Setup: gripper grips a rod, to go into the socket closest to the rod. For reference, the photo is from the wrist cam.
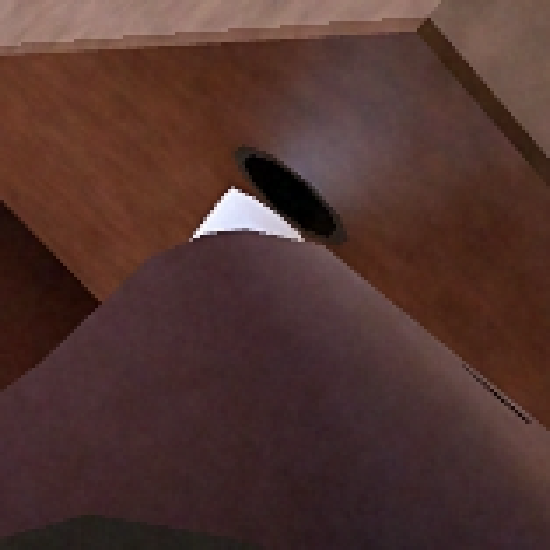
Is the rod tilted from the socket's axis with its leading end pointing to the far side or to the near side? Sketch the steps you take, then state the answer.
Leading end at (267, 220)
10 mm back along its center line: (153, 370)
If it were straight, that would be at (145, 360)
The difference has a component of 3.8 px to the far side
At about 4.13 px/mm, that's 3.8 / 4.13 = 0.9 mm
Its back end leans asin(0.9 / 10) = 5° that way, so its leading end points to the near side
=> Near side
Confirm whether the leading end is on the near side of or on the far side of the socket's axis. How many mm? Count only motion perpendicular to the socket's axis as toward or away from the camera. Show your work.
Leading end at (267, 220), socket at (290, 196)
Gap along the axis ≈ 1.0 mm
Pushed straight in, it lands at (280, 206)
Its miss has a component of 13.8 px to the far side
Scale that way ≈ 5.75 px/mm
Offset = 13.8 / 5.75 = 2.4 mm
=> 2.4 mm to the far side
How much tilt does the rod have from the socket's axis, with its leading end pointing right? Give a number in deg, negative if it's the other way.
-4
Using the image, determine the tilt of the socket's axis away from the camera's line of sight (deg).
73
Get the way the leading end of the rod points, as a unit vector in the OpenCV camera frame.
[0.61, -0.79, 0.02]
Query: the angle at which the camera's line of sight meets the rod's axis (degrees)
79
